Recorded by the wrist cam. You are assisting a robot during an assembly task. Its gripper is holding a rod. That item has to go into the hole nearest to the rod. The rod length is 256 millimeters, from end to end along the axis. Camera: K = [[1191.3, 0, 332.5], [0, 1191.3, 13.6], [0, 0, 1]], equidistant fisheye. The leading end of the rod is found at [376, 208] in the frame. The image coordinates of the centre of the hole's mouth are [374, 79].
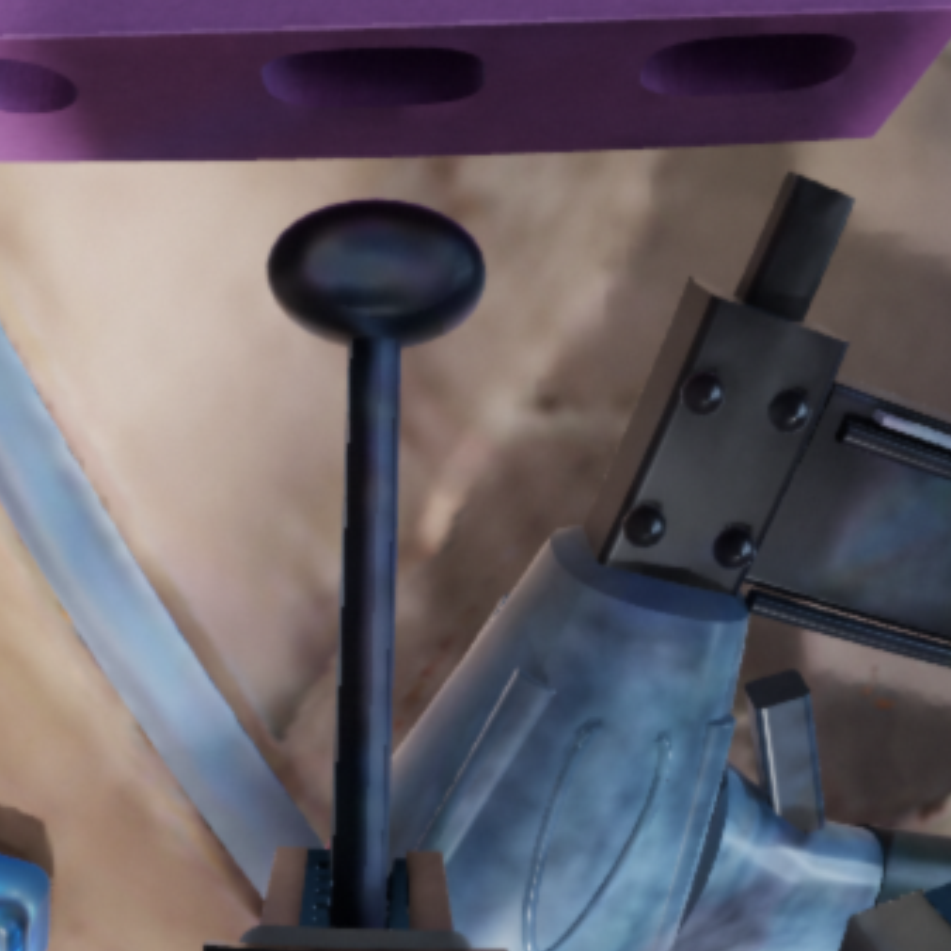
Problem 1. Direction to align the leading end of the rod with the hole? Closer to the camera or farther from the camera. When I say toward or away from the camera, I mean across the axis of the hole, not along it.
closer
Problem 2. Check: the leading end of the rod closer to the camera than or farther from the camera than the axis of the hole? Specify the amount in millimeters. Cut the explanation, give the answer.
13 mm farther
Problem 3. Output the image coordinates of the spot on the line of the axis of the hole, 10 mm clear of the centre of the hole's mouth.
[374, 130]
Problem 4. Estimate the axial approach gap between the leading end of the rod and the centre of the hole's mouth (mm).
20
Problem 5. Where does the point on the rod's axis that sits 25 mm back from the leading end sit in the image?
[373, 339]
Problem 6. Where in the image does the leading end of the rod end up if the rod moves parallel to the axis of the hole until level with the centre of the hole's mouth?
[376, 106]
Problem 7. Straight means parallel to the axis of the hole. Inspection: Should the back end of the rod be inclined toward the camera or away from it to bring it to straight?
The back end should be inclined 4° away from the camera.
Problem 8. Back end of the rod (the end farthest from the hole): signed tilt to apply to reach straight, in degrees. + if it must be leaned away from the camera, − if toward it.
4°
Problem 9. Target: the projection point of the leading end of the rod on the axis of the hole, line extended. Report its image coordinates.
[374, 186]
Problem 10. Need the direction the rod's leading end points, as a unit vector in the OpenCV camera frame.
[0.04, -0.85, 0.52]
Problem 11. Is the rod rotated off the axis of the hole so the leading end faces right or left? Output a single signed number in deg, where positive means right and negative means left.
1
